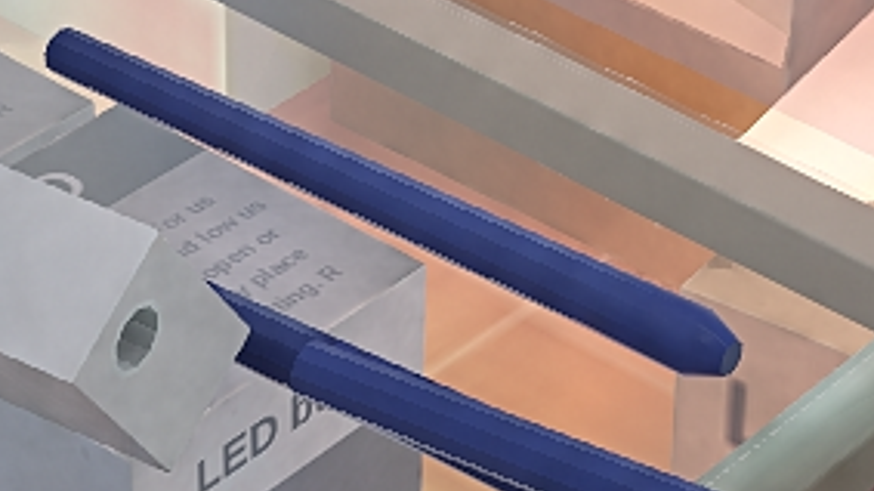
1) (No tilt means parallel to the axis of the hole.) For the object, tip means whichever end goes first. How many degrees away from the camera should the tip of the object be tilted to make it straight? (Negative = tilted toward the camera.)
4°

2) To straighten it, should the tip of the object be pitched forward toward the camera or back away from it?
The tip should be pitched back away from the camera.

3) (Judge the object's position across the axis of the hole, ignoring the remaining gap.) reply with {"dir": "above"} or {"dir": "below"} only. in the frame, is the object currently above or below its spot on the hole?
{"dir": "above"}

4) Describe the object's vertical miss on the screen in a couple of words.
Too far up
